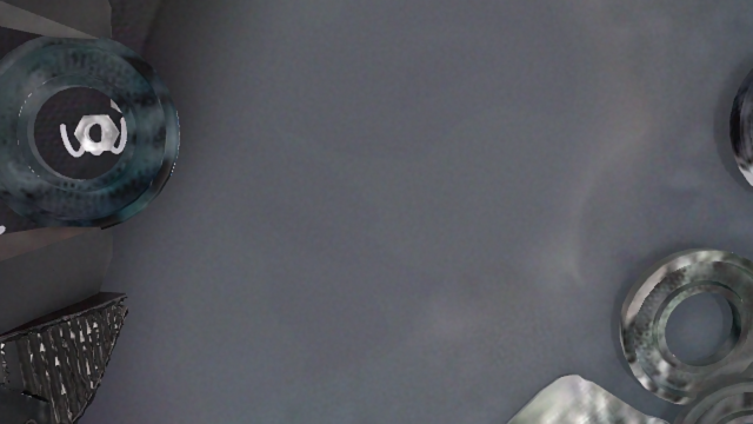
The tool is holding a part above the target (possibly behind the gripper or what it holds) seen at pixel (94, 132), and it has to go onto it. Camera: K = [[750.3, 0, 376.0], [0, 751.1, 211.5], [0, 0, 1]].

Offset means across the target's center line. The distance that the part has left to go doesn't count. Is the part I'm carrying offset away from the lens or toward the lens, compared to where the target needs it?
It's offset away from the lens.
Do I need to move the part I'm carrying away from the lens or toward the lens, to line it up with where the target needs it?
I need to move it toward the lens.
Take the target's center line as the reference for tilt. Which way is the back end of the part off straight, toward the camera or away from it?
Toward the camera, by 3°.
